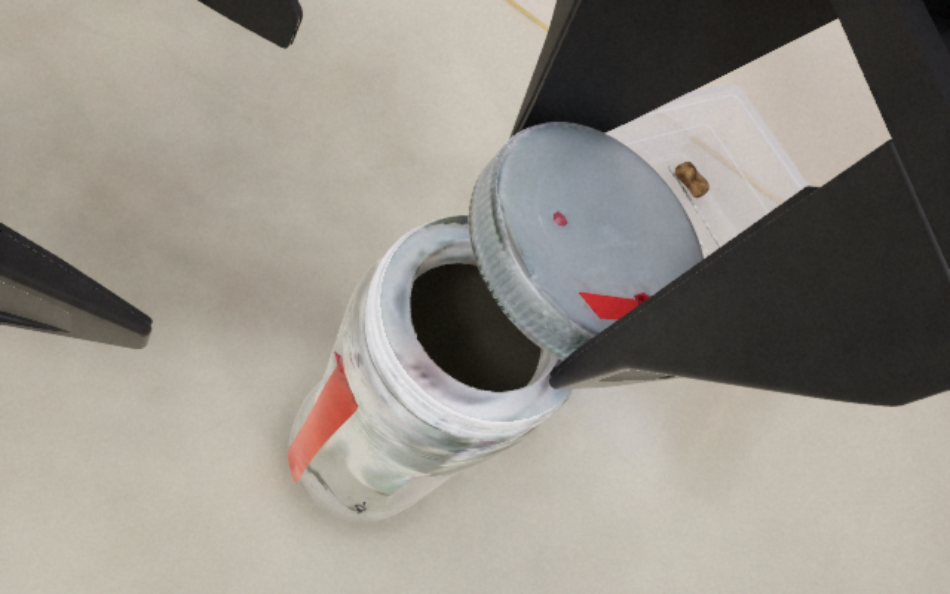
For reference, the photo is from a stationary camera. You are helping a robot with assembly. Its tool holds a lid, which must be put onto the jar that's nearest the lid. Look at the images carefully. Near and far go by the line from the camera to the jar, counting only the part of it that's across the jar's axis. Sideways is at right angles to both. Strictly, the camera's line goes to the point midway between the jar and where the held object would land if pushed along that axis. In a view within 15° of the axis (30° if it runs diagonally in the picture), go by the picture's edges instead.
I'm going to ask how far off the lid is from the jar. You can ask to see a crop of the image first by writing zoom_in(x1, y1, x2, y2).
zoom_in(260, 14, 840, 594)
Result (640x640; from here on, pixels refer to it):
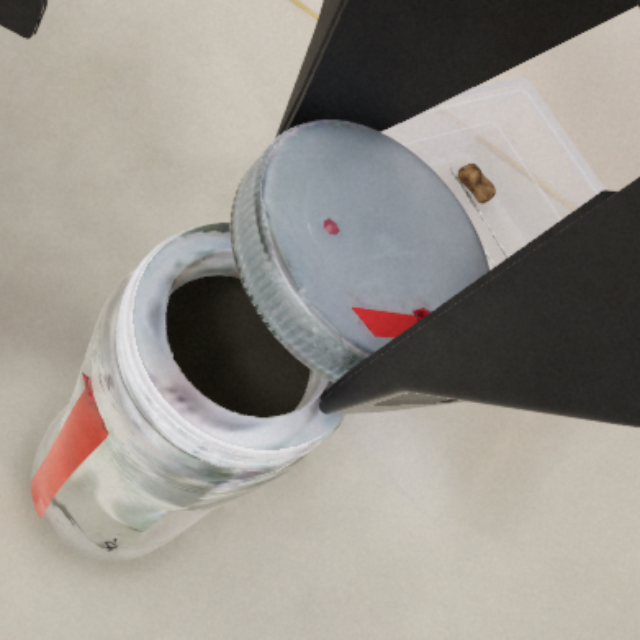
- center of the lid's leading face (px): [351, 265]
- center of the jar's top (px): [253, 329]
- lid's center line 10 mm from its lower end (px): [384, 239]
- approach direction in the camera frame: [-0.36, 0.42, 0.83]
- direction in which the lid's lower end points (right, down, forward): [-0.47, 0.41, 0.78]
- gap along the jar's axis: 5 mm
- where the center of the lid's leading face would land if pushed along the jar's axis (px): [338, 277]
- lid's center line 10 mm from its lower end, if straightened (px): [378, 238]
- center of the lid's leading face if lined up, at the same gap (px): [264, 318]

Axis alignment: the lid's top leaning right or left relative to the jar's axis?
right

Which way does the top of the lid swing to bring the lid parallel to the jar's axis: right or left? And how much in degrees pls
left, 5 deg

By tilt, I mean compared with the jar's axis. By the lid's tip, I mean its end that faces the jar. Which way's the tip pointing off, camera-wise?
Toward the camera.

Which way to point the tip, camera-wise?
Away from the camera.

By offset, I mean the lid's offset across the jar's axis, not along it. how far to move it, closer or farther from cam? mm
closer, 23 mm
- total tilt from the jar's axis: 7 deg
